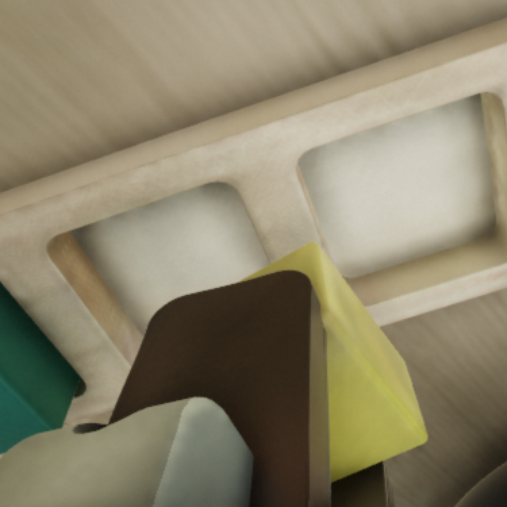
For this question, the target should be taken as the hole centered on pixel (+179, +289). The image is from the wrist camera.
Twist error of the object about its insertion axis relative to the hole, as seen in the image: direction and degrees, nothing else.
counterclockwise 14°
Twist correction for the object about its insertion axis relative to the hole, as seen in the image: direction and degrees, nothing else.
clockwise 14°
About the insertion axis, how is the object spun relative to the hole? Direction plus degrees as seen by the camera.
CCW 14°
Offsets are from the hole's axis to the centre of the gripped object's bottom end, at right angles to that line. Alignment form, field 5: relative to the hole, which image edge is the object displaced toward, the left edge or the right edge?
Right edge
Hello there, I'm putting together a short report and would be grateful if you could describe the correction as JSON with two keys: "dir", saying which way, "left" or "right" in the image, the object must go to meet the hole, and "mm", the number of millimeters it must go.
{"dir": "left", "mm": 19}
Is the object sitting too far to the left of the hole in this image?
No
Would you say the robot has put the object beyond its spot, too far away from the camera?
No
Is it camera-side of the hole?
Yes.
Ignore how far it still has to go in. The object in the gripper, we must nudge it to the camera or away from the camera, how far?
Away from the camera, 7 mm.
